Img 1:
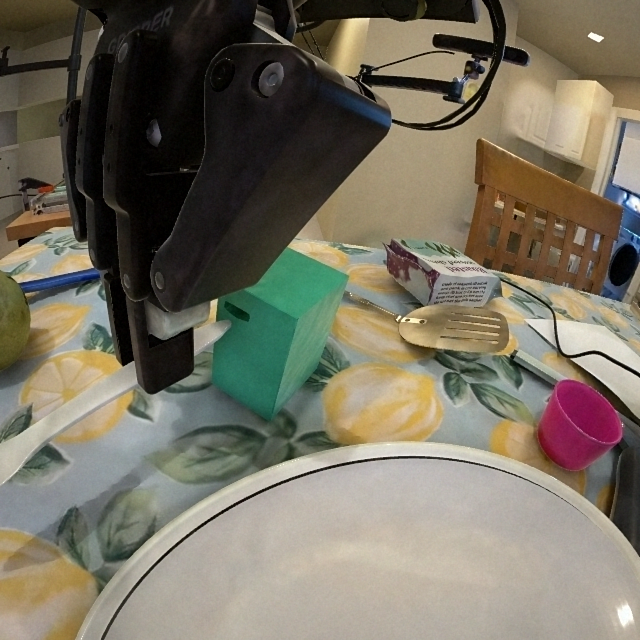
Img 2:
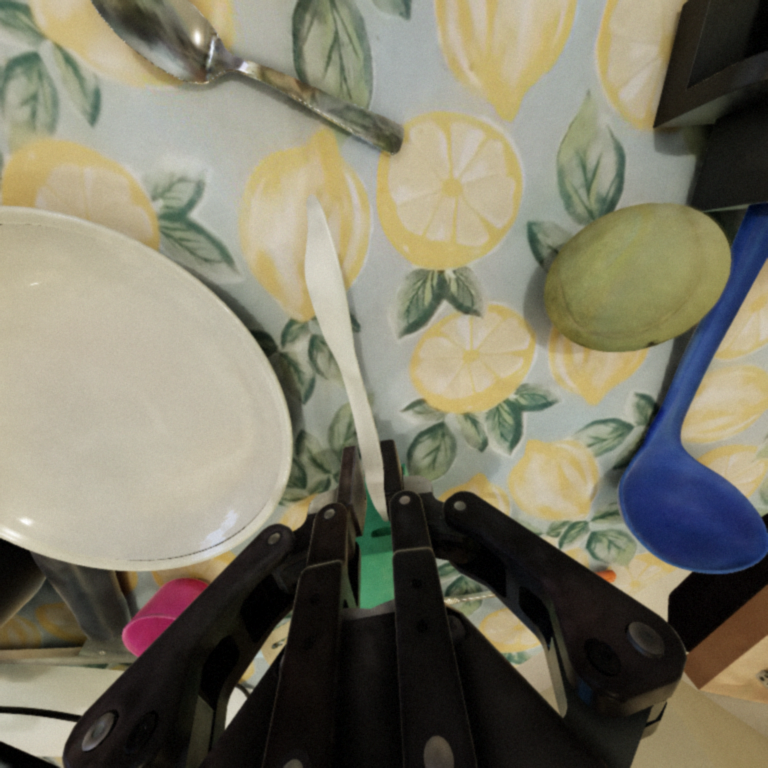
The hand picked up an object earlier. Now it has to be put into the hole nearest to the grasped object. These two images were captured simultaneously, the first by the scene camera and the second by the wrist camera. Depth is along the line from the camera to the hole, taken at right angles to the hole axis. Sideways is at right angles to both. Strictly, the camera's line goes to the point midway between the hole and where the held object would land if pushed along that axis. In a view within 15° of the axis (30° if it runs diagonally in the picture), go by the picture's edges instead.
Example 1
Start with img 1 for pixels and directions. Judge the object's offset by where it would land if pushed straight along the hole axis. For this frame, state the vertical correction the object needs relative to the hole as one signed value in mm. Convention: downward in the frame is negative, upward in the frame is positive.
+2 mm

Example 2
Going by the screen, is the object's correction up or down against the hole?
The correction is up on the screen.

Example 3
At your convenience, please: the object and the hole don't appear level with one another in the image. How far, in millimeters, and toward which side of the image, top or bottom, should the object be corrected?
Toward the top, 2 mm

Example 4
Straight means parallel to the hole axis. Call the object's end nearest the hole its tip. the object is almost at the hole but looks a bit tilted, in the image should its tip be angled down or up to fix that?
its tip should be angled up.

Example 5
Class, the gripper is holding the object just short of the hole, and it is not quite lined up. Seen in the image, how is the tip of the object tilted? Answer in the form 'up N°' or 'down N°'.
down 4°

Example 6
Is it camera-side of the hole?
No.

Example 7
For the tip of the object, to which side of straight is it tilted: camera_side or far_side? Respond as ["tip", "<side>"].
["tip", "camera_side"]
